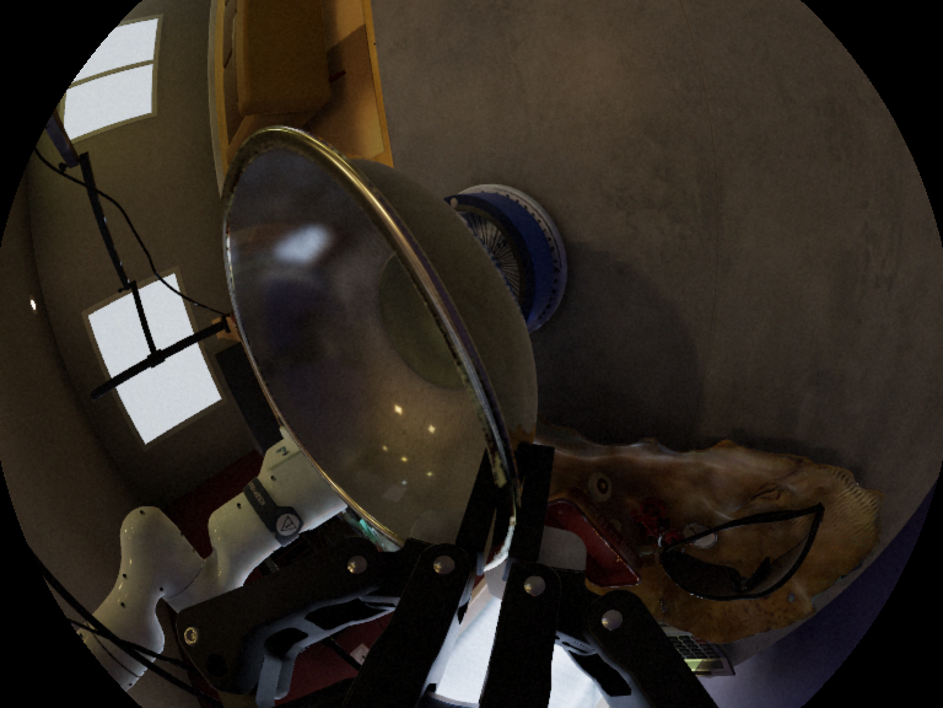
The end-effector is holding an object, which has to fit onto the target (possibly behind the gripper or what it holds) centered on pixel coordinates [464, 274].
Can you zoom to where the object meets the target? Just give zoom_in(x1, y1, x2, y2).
zoom_in(310, 130, 650, 470)
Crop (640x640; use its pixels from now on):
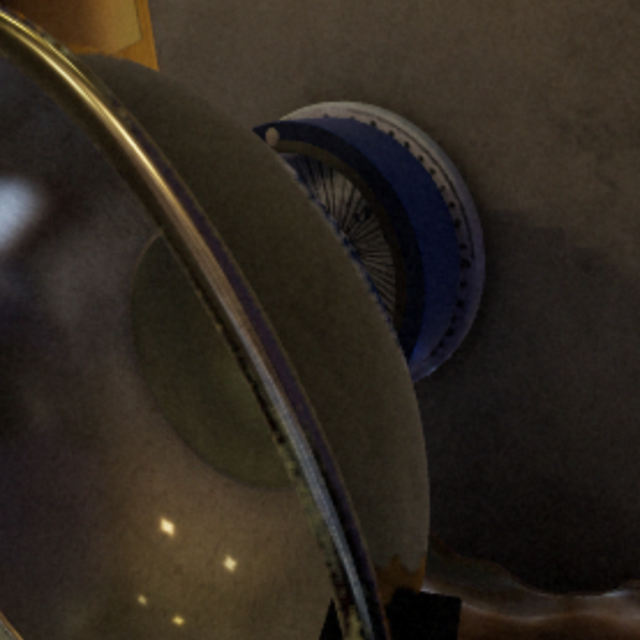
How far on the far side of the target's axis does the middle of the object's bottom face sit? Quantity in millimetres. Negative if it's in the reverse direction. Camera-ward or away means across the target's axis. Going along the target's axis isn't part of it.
+5.7
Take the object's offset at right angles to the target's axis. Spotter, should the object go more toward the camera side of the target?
Yes
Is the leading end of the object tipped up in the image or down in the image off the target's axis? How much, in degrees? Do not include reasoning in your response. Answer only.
0.9° up
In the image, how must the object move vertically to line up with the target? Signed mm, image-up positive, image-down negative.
+16.4 mm
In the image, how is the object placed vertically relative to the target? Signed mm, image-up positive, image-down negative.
-16.4 mm
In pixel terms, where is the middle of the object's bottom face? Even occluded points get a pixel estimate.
x=224, y=362
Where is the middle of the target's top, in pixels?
x=291, y=271
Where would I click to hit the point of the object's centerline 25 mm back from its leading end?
x=158, y=397
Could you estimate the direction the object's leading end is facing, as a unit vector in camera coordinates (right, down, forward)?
[0.60, -0.43, 0.68]
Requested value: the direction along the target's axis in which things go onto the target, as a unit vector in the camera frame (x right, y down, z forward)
[0.61, -0.42, 0.68]
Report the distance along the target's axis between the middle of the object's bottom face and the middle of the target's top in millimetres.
35.4 mm
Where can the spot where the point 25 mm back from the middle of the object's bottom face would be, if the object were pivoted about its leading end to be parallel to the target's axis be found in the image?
x=157, y=396
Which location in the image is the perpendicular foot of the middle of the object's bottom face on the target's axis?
x=211, y=303
